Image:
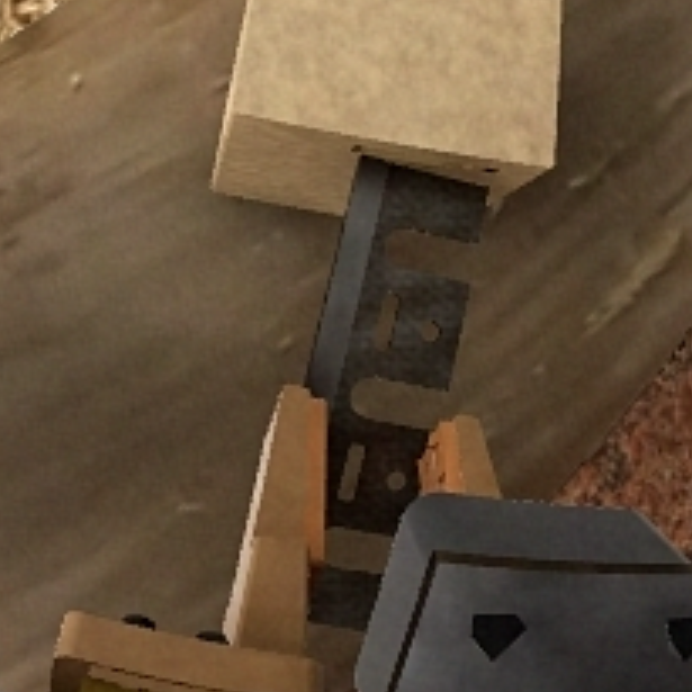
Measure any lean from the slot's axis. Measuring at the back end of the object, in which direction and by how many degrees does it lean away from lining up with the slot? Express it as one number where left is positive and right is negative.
+5.4°
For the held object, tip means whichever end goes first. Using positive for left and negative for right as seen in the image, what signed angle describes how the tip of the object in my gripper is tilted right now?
-5.4°
